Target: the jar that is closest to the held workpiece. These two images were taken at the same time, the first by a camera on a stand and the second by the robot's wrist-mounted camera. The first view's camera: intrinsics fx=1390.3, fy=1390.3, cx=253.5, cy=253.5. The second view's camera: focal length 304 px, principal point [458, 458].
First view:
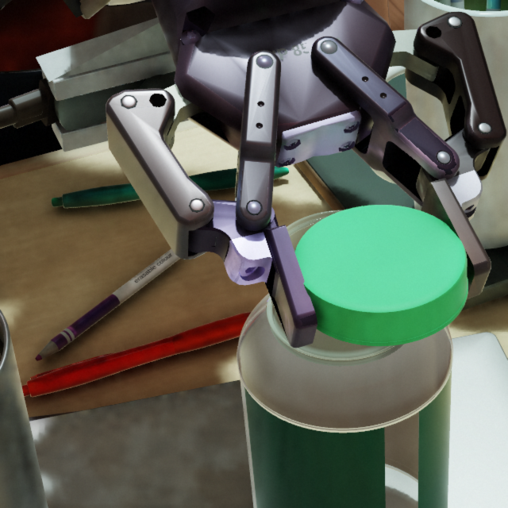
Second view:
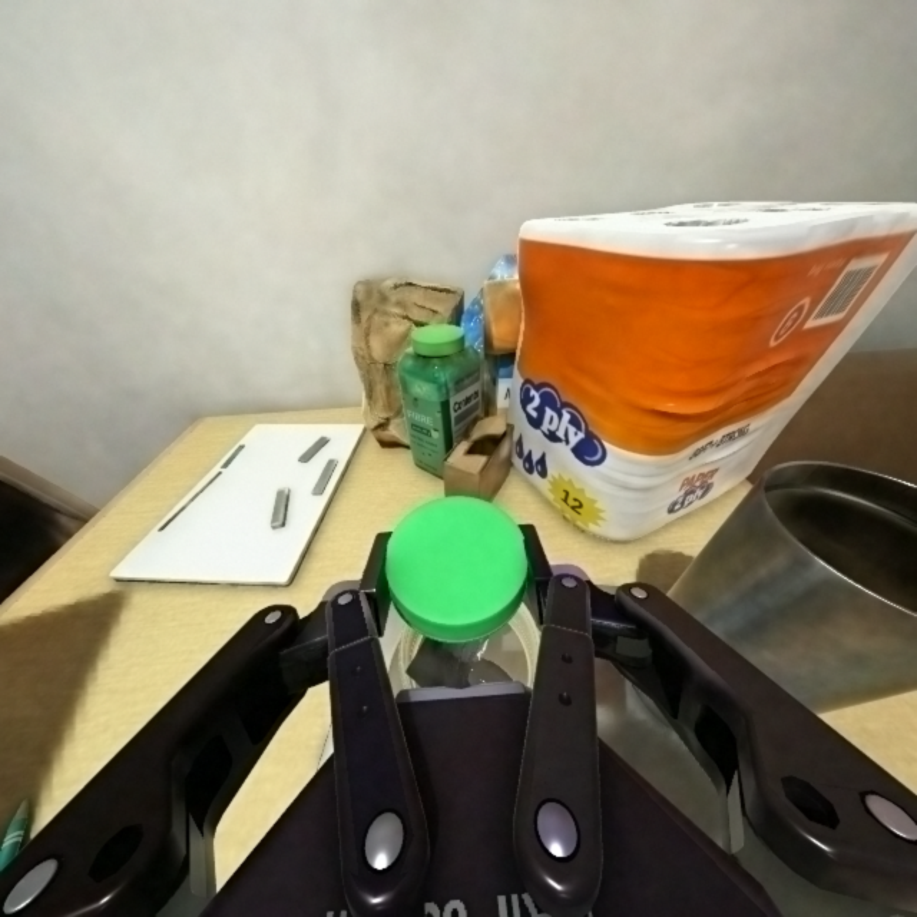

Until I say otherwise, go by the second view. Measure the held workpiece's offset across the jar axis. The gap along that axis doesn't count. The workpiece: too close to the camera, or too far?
Too far

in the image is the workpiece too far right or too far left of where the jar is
too far left
